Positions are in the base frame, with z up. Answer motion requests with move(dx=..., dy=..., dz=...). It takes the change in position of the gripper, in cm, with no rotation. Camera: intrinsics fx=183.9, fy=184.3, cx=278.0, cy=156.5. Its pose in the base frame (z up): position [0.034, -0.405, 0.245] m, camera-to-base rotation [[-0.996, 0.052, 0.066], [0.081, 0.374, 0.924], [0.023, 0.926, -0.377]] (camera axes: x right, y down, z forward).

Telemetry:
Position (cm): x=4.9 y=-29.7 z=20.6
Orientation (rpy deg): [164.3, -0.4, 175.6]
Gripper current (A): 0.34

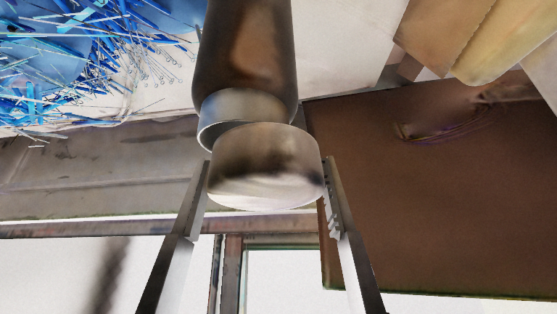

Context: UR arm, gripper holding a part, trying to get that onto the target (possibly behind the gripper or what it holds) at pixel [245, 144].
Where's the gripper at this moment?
x=4.9 y=-29.7 z=20.6
